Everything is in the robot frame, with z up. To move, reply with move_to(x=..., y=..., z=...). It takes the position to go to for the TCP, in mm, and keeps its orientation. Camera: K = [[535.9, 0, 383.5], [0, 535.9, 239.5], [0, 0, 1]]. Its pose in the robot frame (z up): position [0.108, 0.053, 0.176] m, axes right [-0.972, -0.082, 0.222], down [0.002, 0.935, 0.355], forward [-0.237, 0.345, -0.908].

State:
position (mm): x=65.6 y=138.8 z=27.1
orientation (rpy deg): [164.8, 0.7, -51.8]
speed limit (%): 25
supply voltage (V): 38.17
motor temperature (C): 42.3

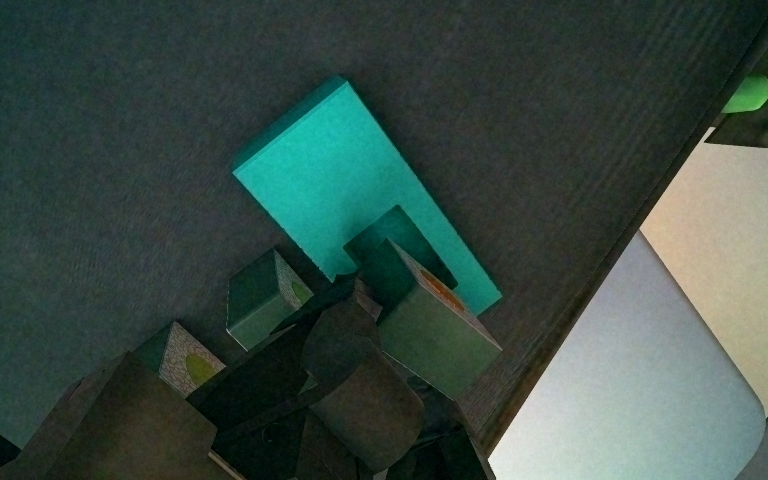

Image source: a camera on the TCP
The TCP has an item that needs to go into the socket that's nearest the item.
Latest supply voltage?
38.17 V

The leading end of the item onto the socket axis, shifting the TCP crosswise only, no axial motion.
move_to(x=65.7, y=131.7, z=27.1)
